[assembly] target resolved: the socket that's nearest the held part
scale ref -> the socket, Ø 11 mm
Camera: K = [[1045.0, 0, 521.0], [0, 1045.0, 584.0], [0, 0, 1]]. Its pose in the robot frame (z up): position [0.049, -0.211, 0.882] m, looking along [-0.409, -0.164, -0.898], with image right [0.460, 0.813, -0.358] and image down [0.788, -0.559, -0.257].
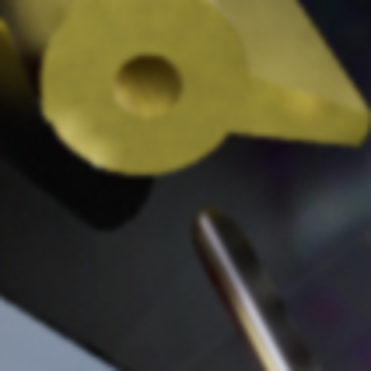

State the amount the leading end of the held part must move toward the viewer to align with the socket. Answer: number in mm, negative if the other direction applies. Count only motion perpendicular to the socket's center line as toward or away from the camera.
+1
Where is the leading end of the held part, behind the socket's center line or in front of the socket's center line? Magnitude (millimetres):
behind, 1 mm
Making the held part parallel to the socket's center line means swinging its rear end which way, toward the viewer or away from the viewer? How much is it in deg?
toward, 8°
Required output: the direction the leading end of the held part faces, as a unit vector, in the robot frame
[-0.99, 0.03, 0.13]
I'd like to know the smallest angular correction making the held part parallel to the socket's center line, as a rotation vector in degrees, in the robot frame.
[0, -8, 2]
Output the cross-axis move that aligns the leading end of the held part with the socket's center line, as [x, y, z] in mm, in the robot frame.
[0.0, 1.7, 0.4]
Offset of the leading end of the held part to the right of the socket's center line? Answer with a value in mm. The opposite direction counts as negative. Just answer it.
-2
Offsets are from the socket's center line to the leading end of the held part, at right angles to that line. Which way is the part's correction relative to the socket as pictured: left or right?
Right
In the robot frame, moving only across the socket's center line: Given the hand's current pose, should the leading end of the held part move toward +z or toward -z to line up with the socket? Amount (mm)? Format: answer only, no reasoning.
0 mm
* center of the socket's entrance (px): (148, 86)
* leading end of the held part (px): (206, 217)
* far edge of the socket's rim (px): (162, 114)
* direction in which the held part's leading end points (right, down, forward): [-0.48, -0.83, 0.28]
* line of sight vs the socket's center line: 35°
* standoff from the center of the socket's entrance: 32 mm
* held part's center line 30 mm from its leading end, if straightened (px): (277, 354)
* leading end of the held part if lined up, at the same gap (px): (213, 209)
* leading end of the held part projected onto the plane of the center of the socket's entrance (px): (142, 94)
